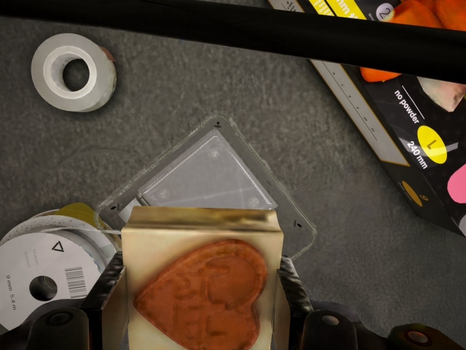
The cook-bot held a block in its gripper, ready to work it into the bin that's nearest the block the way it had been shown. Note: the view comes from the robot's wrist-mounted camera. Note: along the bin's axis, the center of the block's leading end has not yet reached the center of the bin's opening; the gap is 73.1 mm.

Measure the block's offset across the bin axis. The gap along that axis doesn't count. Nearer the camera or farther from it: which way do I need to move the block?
Farther from it.

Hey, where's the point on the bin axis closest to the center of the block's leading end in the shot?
[205, 283]

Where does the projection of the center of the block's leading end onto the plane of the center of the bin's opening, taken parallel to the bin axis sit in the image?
[206, 215]

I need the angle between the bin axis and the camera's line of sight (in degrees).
17

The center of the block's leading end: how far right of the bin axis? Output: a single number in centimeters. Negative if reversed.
-0.12

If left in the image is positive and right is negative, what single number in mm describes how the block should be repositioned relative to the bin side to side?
-1.2 mm

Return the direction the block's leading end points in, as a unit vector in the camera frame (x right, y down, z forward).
[-0.04, -0.36, 0.93]

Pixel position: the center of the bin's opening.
[208, 227]

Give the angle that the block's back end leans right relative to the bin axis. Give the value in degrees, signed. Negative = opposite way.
0

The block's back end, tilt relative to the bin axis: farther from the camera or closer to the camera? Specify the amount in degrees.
12° farther

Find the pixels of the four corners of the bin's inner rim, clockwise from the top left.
[92, 217], [220, 112], [318, 236], [197, 330]

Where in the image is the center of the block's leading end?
[203, 266]
